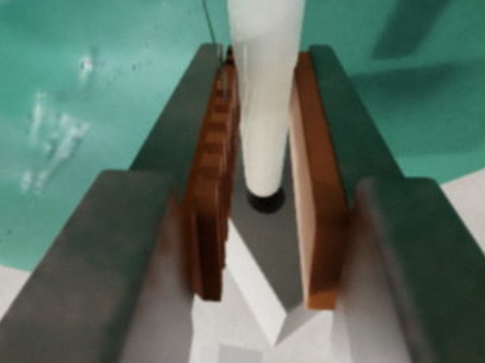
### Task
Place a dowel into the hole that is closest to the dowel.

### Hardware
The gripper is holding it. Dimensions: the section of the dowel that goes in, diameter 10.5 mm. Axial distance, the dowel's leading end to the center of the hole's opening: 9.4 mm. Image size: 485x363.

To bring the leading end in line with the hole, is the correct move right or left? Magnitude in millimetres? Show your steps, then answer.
Leading end at [263, 180], hole at [266, 196]
Gap along the axis ≈ 9.4 mm
Pushed straight in, it lands at [261, 195]
Its miss has a component of 4.9 px left
Scale that way ≈ 3.13 px/mm
Offset = 4.9 / 3.13 = 1.6 mm
Final answer: Right, 1.6 mm
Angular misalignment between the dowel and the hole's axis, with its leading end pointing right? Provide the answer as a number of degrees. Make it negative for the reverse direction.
+2
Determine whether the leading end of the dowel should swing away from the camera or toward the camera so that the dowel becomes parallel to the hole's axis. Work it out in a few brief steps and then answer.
Leading end at [263, 180]
50 mm back along its center line: [264, 94]
If it were straight, that would be at [278, 56]
The difference has a component of 35.2 px toward the camera
At about 3.48 px/mm, that's 35.2 / 3.48 = 10.1 mm
Its back end leans asin(10.1 / 50) = 12° that way, so its leading end points away from the camera
Final answer: Toward
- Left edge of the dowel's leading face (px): [246, 177]
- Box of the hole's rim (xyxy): [248, 180, 284, 212]
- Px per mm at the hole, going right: 3.1
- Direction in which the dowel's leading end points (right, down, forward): [0.02, 0.54, 0.84]
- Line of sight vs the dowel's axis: 19 degrees
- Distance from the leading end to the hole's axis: 1.6 mm
